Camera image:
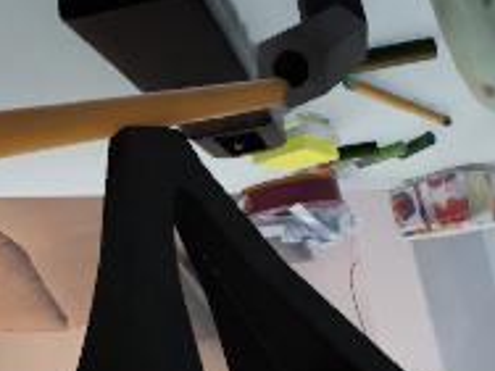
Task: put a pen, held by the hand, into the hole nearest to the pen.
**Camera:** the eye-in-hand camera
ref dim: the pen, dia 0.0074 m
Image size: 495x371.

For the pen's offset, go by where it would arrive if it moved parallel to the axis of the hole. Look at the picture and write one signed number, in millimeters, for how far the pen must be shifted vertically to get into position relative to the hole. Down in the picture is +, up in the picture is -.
-3.3 mm
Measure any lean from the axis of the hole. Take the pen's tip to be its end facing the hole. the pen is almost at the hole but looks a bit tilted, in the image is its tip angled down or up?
its tip is angled down.
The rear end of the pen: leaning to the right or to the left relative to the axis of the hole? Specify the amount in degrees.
8° left
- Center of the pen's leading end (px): (280, 91)
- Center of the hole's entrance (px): (290, 69)
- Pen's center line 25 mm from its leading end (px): (227, 99)
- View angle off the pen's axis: 31°
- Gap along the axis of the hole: 10.6 mm
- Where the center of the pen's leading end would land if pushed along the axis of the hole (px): (295, 80)
